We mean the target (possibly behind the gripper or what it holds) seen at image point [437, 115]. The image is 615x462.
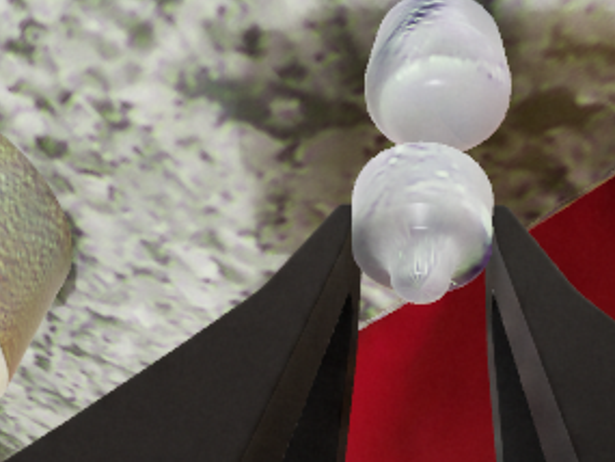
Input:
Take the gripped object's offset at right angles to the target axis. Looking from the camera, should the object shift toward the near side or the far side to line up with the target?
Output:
Near side
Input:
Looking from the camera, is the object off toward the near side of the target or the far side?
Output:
Far side
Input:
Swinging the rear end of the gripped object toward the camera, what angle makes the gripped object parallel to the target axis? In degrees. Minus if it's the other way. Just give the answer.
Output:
+2
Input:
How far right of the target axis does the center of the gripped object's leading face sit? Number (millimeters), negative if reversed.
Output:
-2.0
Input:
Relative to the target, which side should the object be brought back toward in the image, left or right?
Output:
Right
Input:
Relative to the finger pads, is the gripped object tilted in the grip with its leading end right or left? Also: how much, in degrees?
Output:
0 degrees
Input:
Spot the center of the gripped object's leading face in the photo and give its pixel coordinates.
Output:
(423, 194)
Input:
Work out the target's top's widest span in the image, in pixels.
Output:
89 px
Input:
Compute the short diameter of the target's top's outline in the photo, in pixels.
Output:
75 px
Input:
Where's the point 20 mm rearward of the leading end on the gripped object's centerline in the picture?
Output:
(420, 284)
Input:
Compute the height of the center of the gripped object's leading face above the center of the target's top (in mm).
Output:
21.9 mm
